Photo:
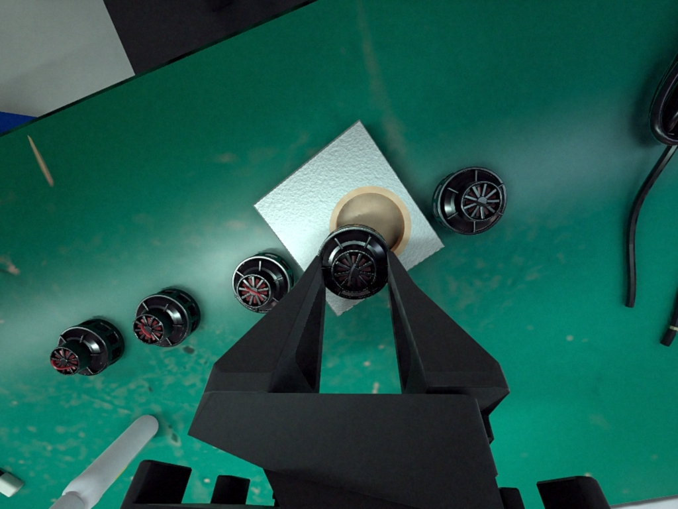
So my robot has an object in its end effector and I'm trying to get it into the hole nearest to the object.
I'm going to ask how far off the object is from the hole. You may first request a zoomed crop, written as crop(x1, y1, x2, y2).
crop(260, 170, 460, 370)
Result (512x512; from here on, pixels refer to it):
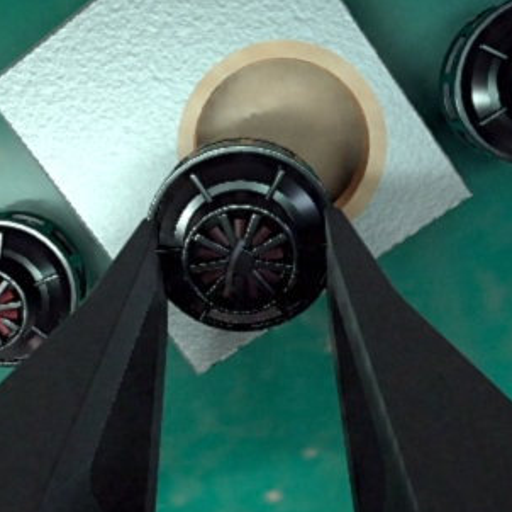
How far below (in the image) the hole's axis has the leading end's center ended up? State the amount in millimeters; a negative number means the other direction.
16.0
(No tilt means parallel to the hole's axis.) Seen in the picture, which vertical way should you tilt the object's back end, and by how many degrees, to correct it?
Up, 4°
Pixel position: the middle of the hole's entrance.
(280, 148)
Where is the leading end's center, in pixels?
(242, 223)
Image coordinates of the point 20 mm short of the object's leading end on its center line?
(240, 251)
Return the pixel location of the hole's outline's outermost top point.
(282, 57)
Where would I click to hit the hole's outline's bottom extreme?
(278, 234)
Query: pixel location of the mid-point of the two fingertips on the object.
(242, 232)
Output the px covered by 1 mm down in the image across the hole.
4.5
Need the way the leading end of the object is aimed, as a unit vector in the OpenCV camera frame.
[0.07, -0.25, 0.96]
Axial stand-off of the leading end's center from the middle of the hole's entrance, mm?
Unclear when looking along the axis: roughly 0 to 12 mm. A look from the side would settle it.
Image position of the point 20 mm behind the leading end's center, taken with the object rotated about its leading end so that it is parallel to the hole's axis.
(241, 244)
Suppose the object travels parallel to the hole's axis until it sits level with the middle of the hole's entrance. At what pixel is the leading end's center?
(242, 218)
